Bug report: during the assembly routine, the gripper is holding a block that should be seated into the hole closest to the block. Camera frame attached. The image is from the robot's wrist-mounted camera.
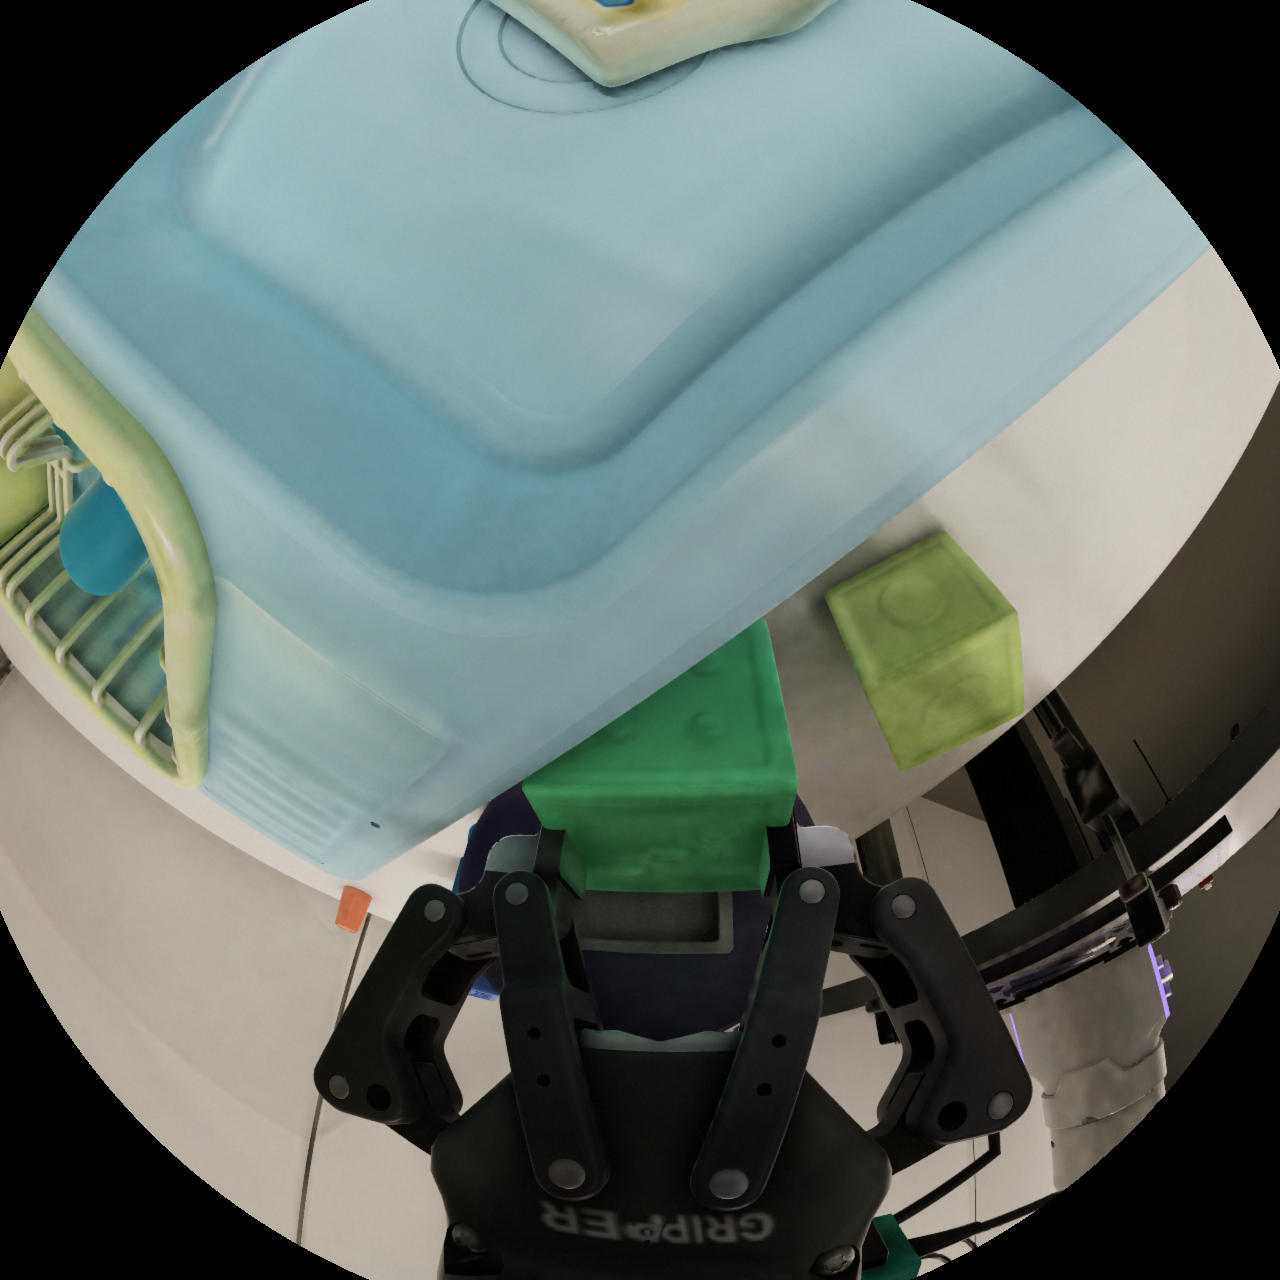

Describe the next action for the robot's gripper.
Move the block 16.2 mm to the left and 4.1 mm toward the viewer. Then slide it straight in.

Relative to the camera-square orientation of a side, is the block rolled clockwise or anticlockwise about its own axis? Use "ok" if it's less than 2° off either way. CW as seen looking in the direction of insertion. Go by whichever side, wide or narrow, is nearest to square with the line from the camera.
Clockwise

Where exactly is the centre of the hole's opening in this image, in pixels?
[635, 864]

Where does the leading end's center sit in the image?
[678, 814]

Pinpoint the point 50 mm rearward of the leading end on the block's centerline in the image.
[666, 702]

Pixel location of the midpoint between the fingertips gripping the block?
[670, 750]

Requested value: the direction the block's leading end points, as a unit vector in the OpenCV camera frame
[0.11, 0.78, 0.61]

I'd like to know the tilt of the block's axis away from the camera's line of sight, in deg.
31°

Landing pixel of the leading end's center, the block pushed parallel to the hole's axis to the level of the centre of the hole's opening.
[680, 846]
